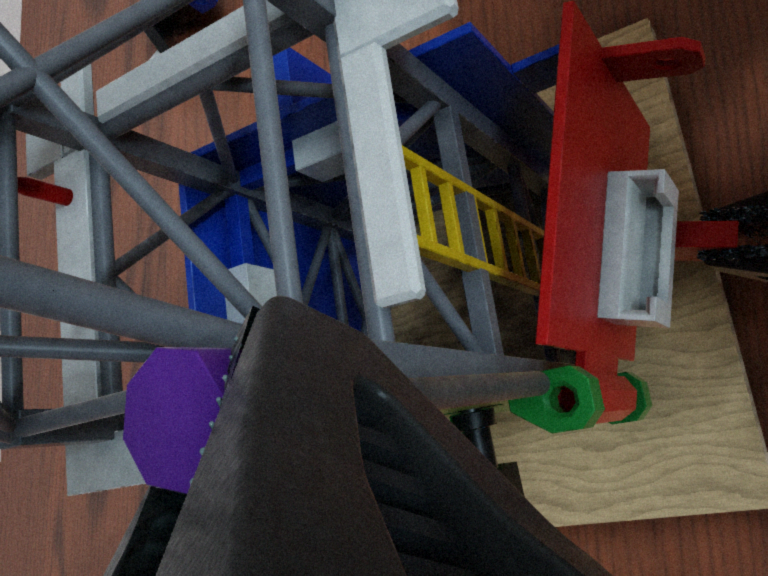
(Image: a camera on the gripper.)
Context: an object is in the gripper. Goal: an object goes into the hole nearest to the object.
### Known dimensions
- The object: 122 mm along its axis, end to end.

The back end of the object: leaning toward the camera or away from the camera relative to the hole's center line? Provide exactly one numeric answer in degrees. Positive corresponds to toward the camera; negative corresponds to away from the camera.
-0.5
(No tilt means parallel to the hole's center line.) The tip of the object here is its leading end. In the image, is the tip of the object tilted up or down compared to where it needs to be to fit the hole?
up
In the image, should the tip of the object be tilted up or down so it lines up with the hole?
down
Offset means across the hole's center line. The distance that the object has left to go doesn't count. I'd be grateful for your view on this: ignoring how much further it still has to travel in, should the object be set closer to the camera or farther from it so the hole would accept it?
closer
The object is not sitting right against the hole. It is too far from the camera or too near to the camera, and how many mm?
Too far from the camera, by 2.6 mm.
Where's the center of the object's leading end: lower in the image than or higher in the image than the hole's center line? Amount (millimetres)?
4.2 mm higher
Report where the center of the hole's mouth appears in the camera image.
[560, 399]
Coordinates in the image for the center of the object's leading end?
[546, 382]
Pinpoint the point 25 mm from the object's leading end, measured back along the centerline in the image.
[509, 386]
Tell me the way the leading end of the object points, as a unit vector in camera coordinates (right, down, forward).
[0.52, 0.08, 0.85]
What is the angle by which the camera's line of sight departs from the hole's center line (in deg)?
17.2
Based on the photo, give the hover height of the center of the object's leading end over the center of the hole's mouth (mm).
3.0
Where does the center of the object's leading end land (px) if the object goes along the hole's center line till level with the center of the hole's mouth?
[549, 382]
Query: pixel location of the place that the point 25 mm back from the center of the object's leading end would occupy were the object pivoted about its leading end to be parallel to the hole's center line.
[510, 381]
